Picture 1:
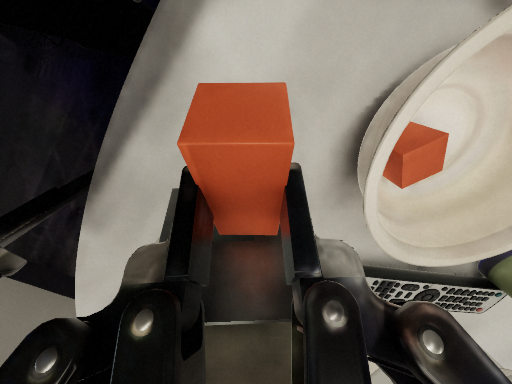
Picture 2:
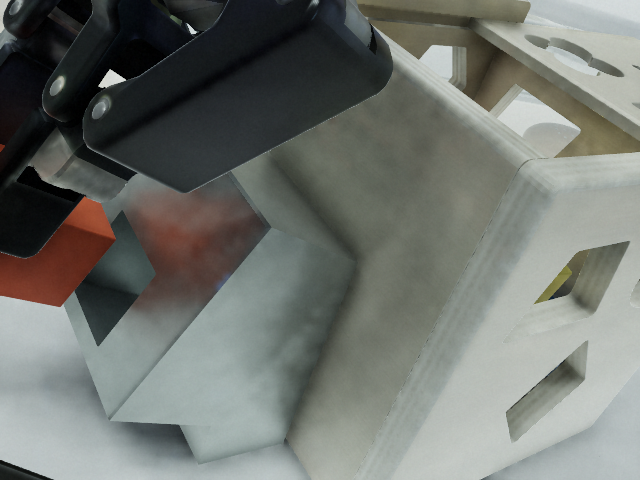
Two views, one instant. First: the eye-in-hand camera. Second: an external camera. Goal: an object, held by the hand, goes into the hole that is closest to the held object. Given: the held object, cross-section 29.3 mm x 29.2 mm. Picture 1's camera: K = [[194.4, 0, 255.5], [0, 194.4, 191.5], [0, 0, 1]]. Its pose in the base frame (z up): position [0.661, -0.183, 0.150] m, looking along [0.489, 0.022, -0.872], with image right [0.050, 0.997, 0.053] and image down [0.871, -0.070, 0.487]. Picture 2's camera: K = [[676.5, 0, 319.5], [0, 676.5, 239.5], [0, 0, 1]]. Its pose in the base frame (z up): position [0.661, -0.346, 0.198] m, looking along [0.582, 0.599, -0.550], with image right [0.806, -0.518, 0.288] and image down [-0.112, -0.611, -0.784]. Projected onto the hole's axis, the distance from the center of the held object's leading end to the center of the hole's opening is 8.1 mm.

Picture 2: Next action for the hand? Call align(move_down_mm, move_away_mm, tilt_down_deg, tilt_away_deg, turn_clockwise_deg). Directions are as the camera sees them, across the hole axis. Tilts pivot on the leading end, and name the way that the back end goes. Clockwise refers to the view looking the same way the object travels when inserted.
align(7.6, -10.3, 0, 0, -3)
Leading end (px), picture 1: (249, 209)
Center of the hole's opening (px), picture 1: (227, 216)
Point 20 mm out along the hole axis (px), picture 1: (221, 197)
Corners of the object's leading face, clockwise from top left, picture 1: (225, 187), (275, 187), (277, 235), (218, 235)
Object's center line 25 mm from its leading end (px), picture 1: (246, 181)
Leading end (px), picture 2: (76, 241)
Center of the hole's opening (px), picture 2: (110, 276)
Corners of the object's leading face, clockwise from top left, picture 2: (90, 176), (117, 240), (60, 308), (39, 242)
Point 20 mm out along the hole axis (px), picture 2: (50, 261)
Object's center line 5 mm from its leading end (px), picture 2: (61, 237)
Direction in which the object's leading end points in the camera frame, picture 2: [0.59, 0.25, 0.77]
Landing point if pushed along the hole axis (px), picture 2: (98, 247)
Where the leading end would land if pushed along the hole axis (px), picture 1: (249, 216)
